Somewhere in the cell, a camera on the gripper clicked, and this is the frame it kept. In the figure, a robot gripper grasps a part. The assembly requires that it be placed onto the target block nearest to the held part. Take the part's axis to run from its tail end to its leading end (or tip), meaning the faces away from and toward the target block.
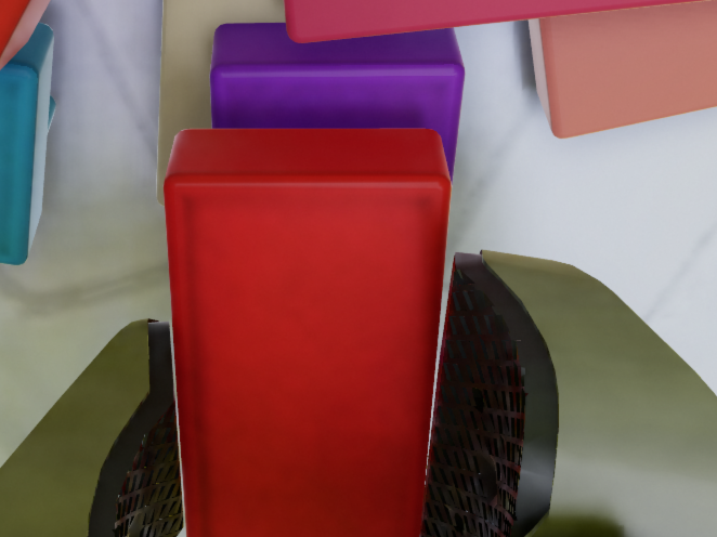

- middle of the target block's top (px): (329, 274)
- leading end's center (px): (304, 347)
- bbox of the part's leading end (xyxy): [173, 124, 442, 525]
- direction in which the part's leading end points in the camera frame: [0.07, -0.54, 0.84]
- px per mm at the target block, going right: 7.7
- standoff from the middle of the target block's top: 11 mm
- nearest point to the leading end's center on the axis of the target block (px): (332, 331)
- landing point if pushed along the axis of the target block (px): (302, 290)
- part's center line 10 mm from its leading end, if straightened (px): (305, 403)
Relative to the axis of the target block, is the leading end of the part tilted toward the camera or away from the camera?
away
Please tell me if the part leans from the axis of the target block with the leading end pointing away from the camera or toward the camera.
away
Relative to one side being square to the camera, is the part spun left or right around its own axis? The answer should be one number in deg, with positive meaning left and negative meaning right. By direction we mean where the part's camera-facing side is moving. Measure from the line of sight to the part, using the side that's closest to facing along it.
0.0
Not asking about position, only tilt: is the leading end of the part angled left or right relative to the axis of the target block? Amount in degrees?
right, 0.9°
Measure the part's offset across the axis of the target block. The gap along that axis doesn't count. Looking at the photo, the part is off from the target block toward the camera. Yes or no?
No
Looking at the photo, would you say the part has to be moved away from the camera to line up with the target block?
No
